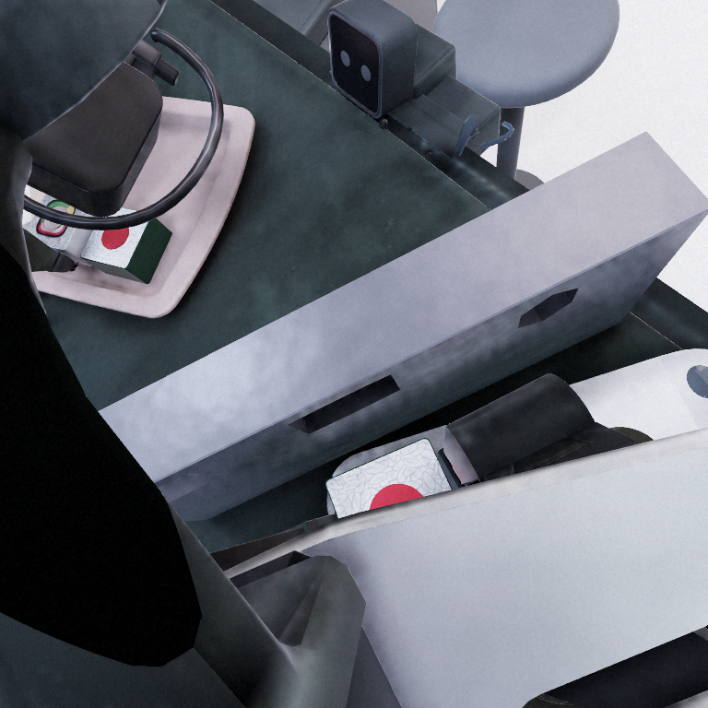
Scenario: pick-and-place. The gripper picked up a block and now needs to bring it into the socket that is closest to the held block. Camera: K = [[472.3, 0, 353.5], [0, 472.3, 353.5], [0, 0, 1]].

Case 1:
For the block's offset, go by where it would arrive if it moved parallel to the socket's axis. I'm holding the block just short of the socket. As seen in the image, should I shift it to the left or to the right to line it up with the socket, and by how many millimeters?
To the left, 2 mm

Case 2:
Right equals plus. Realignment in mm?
-2 mm

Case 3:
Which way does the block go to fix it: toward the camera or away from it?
Toward the camera, 6 mm.

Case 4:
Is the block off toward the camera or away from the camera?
away from the camera

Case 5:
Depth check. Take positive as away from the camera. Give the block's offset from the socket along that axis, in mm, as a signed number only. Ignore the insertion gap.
+6
